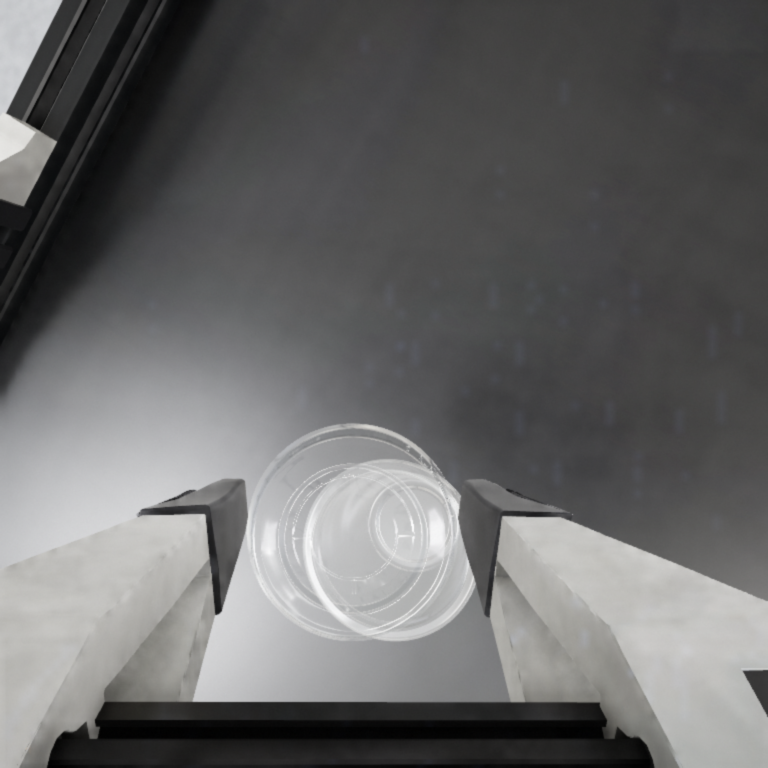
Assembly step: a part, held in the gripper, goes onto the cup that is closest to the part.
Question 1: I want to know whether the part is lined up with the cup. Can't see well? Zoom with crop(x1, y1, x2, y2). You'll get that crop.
crop(190, 350, 560, 720)
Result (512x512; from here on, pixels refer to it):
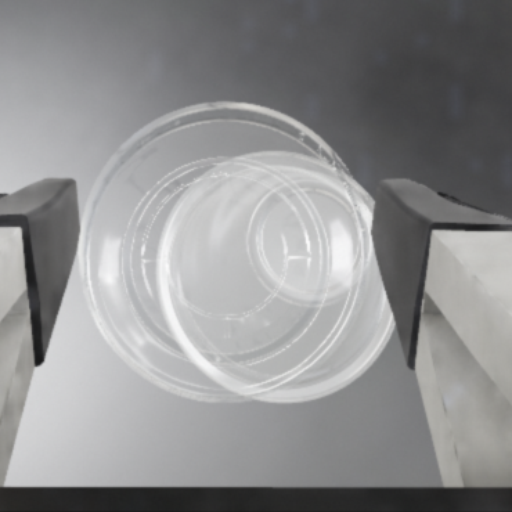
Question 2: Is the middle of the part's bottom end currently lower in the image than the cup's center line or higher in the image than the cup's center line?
Higher
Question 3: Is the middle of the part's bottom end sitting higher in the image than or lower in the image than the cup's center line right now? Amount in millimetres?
Higher, 7.3 mm
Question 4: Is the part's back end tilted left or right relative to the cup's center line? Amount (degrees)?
Right, 14°
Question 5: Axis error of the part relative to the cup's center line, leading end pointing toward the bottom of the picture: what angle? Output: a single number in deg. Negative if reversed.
1
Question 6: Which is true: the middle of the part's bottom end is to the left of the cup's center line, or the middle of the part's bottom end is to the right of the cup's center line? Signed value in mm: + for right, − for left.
-5.1
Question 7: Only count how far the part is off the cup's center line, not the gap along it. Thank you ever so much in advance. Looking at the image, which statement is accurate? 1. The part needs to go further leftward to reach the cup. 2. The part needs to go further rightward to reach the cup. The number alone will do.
2
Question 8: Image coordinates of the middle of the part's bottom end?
(225, 251)
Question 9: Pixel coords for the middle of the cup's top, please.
(274, 278)
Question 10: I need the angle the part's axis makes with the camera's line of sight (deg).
10°
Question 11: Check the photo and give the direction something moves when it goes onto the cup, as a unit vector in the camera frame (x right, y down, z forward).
[0.21, 0.00, 0.98]
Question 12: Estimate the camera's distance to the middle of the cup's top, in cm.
18.5 cm
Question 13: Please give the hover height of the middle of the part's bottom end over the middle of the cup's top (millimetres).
14.4 mm
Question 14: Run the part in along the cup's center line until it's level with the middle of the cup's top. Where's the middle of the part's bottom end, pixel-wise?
(246, 235)
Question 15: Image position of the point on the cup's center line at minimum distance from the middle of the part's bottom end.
(256, 298)
